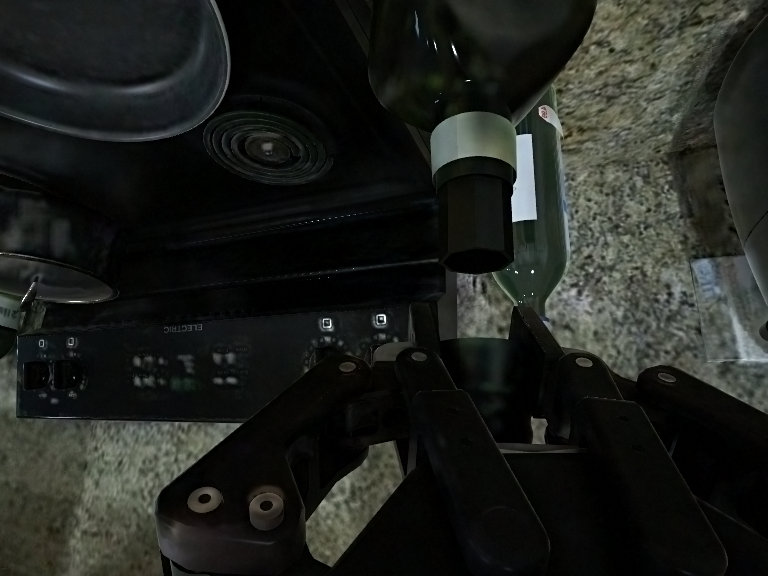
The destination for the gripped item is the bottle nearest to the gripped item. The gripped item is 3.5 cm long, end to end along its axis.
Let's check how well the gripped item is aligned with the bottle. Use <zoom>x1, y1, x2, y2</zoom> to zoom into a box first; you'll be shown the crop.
<zoom>350, 190, 600, 440</zoom>
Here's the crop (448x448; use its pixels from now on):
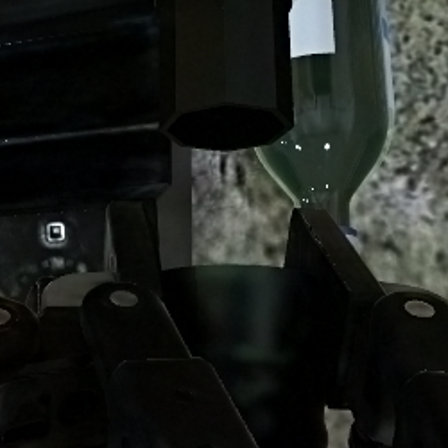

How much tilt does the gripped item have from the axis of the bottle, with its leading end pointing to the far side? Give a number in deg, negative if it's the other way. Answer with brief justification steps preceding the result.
Leading end at (228, 282)
10 mm back along its center line: (230, 339)
If it were straight, that would be at (229, 339)
The difference has a component of 0.1 px to the far side
At about 0.83 px/mm, that's 0.1 / 0.83 = 0.1 mm
Its rear end leans asin(0.1 / 10) = 1° that way, so its leading end points to the near side
Answer: -1

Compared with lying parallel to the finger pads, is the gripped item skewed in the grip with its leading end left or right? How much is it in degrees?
0°

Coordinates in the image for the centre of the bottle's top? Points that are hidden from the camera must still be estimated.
(225, 128)

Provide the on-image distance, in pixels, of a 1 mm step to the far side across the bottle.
1.9

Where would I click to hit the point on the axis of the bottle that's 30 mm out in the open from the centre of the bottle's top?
(228, 282)

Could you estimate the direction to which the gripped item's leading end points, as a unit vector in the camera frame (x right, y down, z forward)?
[0.03, -0.95, 0.32]

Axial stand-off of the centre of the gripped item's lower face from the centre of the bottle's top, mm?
30.3 mm

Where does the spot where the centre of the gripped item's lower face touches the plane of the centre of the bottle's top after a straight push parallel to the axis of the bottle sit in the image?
(225, 125)

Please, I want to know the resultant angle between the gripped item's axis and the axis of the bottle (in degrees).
1°
